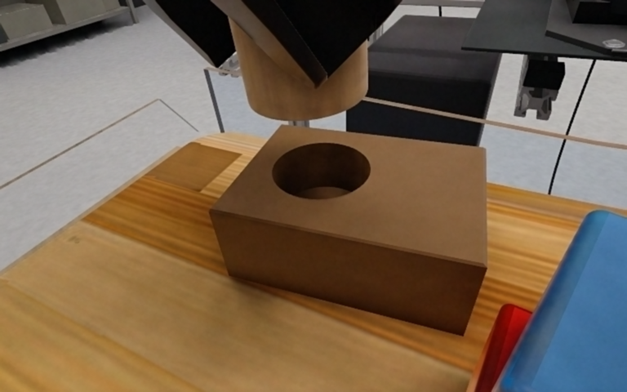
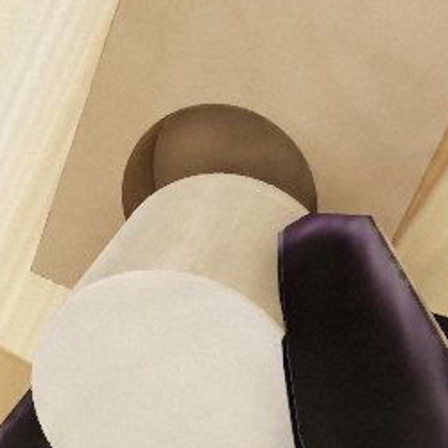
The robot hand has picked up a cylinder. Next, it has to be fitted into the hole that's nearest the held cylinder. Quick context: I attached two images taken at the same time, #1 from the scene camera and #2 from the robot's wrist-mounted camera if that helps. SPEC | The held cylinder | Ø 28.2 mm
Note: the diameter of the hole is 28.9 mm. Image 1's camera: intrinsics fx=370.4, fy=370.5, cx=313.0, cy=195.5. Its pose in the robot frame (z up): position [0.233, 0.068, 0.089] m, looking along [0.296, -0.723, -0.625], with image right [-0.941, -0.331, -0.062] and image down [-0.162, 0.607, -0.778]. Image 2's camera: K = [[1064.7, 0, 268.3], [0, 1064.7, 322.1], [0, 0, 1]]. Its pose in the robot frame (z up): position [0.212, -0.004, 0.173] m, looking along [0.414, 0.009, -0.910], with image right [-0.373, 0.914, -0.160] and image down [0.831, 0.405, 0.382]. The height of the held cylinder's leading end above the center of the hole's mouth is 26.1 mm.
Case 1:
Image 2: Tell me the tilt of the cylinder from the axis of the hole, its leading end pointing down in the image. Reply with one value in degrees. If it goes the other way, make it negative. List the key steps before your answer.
Leading end at (226, 283)
20 mm back along its center line: (191, 357)
If it were straight, that would be at (189, 349)
The difference has a component of 8.5 px down in the image
At about 8.66 px/mm, that's 8.5 / 8.66 = 1.0 mm
Its tail end leans asin(1.0 / 20) = 3° that way, so its leading end points up in the image
Final answer: -3
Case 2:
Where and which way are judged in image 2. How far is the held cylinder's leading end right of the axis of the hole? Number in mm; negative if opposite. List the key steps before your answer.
Leading end at (226, 283), hole at (218, 203)
Gap along the axis ≈ 26.1 mm
Pushed straight in, it lands at (262, 220)
Its miss has a component of 43.8 px right
Scale that way ≈ 6.81 px/mm
Offset = 43.8 / 6.81 = 6.4 mm
Final answer: 6.4
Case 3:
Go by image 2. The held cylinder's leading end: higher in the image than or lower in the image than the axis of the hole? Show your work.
Leading end at (226, 283), hole at (218, 203)
Gap along the axis ≈ 26.1 mm
Pushed straight in, it lands at (262, 220)
Its miss has a component of 14.8 px down in the image
Scale that way ≈ 6.66 px/mm
Offset = 14.8 / 6.66 = 2.2 mm
Final answer: lower
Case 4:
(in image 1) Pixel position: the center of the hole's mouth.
(320, 168)
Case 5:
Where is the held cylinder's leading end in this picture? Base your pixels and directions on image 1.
(307, 93)
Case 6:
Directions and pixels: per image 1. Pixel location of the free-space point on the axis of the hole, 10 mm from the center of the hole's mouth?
(319, 138)
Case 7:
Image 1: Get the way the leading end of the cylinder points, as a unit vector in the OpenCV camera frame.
[0.11, 0.77, 0.63]
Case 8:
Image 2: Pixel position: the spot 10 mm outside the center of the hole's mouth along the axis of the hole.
(203, 224)
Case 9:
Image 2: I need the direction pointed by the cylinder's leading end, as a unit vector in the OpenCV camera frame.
[0.15, -0.43, 0.89]
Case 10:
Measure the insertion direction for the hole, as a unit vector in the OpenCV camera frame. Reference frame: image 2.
[0.16, -0.38, 0.91]
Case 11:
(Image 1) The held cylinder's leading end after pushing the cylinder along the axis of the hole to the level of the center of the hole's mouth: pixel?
(314, 181)
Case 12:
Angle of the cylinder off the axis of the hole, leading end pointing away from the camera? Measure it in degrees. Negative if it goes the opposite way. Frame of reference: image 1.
0
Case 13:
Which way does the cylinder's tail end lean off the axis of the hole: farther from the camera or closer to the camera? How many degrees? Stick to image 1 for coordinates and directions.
0°
